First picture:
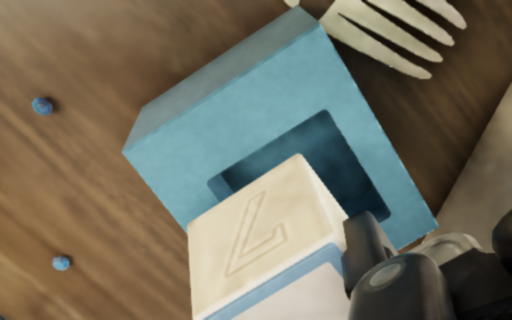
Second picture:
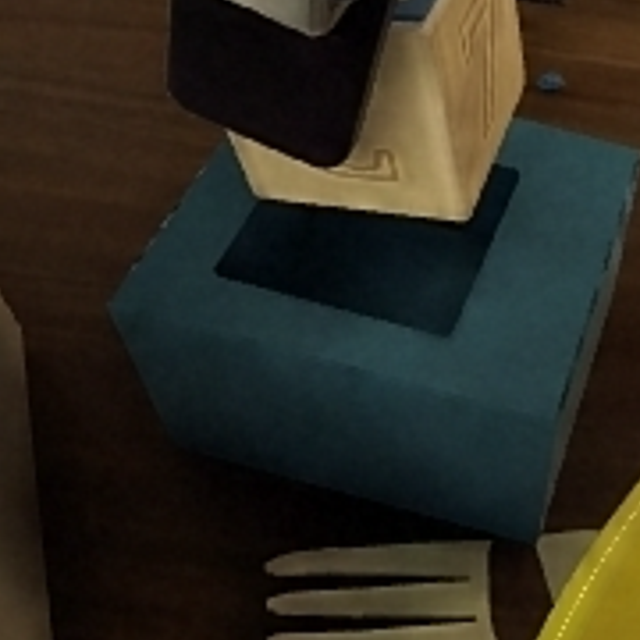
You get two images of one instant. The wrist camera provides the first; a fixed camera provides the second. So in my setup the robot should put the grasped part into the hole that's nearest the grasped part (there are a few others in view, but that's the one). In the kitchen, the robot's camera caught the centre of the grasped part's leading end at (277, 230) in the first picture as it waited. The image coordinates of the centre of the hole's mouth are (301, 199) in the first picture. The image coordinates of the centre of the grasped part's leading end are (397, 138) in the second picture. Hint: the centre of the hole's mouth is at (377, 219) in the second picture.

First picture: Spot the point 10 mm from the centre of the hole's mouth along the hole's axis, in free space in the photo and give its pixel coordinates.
(307, 217)

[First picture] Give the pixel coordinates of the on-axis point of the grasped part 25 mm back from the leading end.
(301, 308)

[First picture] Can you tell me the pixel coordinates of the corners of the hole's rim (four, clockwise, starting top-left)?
(204, 182), (325, 106), (392, 215), (279, 281)

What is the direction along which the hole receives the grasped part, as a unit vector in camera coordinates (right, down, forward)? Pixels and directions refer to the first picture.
[-0.06, -0.36, 0.93]

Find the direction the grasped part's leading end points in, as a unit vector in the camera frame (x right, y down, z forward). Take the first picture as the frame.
[-0.14, -0.49, 0.86]

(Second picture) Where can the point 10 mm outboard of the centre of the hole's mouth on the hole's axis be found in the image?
(372, 169)

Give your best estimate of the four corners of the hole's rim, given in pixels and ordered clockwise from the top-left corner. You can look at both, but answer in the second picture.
(312, 115), (522, 170), (452, 339), (210, 274)

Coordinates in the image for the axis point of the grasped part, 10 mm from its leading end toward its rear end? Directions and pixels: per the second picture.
(382, 80)

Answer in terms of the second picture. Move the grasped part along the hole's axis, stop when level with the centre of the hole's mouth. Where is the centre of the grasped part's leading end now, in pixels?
(400, 186)

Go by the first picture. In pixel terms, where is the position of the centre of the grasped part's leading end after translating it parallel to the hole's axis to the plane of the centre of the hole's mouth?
(274, 211)

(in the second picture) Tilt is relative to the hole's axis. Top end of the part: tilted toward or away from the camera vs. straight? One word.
away

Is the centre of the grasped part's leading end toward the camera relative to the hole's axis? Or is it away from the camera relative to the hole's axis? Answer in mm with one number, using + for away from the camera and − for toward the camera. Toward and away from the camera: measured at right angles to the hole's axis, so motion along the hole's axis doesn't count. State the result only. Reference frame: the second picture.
6

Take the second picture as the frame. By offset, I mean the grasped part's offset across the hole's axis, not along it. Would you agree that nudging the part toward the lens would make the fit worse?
No

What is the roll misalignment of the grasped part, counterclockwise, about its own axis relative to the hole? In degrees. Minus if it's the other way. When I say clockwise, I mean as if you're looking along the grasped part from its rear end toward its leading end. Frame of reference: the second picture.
2

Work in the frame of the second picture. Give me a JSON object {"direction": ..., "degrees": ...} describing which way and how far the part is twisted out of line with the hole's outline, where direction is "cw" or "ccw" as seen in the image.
{"direction": "ccw", "degrees": 2}

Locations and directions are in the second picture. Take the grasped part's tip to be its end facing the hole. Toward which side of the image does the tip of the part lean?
Right

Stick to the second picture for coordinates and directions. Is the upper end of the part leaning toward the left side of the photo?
Yes
